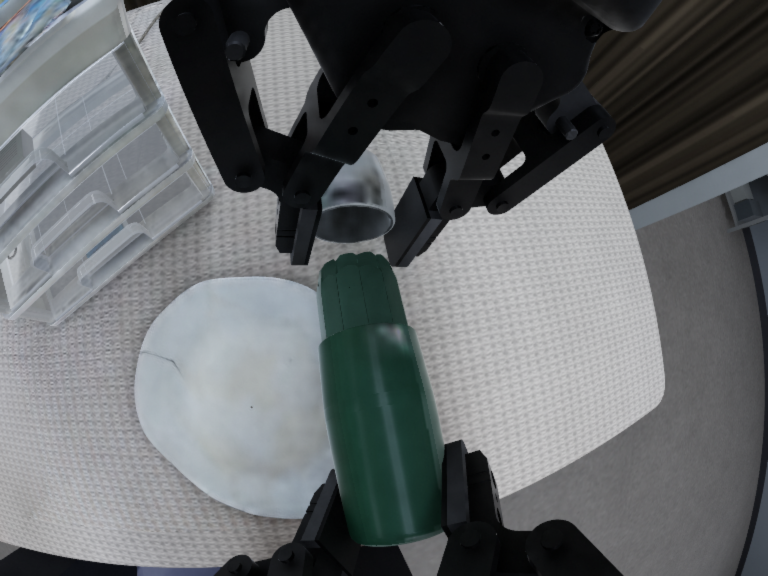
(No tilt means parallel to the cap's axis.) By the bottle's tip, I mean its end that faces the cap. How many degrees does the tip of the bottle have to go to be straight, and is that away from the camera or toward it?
13°, toward the camera

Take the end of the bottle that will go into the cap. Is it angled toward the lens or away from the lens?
Away from the lens

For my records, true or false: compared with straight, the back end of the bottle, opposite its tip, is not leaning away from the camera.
True

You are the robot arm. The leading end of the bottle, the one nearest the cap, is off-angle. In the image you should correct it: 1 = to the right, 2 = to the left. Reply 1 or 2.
1

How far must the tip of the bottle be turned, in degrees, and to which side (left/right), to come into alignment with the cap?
5 degrees, right

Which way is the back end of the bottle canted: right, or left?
It's canted right.
